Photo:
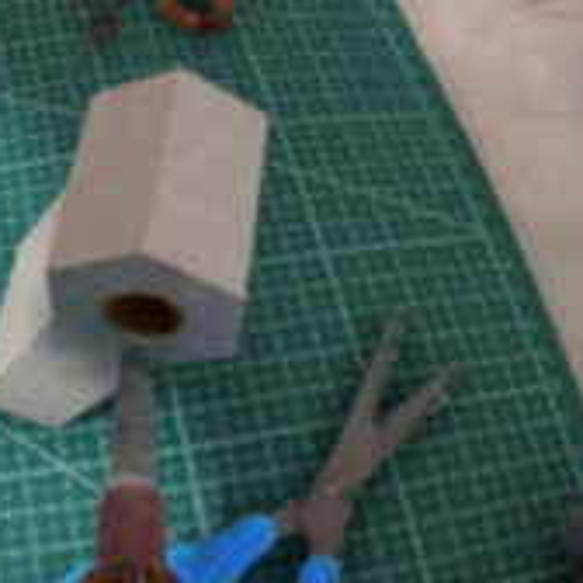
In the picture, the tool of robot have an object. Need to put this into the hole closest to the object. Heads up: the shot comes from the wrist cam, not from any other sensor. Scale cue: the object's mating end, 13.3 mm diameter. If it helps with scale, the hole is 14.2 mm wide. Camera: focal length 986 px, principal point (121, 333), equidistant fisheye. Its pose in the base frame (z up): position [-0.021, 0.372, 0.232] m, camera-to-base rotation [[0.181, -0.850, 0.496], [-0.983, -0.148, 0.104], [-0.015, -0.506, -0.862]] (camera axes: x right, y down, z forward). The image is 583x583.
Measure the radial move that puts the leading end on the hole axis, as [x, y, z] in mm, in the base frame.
[0.0, -0.9, 5.7]

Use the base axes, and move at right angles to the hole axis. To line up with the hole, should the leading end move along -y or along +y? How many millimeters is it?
-y, 0.9 mm

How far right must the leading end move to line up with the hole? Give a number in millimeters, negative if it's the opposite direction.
0.3

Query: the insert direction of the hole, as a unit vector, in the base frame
[1.00, 0.00, 0.00]

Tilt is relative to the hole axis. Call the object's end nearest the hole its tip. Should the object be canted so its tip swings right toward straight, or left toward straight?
Right

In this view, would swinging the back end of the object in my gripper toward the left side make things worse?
No

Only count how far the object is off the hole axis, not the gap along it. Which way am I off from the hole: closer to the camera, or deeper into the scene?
Deeper into the scene.

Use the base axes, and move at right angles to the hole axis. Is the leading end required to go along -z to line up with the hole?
no
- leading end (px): (134, 350)
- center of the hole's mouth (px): (143, 315)
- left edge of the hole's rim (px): (108, 308)
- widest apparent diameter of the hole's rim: 71 px
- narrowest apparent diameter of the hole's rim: 36 px
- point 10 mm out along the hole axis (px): (134, 358)
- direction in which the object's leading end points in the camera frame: [0.02, -0.87, 0.50]
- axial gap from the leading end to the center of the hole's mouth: 5.1 mm
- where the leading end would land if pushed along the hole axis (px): (139, 329)
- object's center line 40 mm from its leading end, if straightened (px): (97, 535)
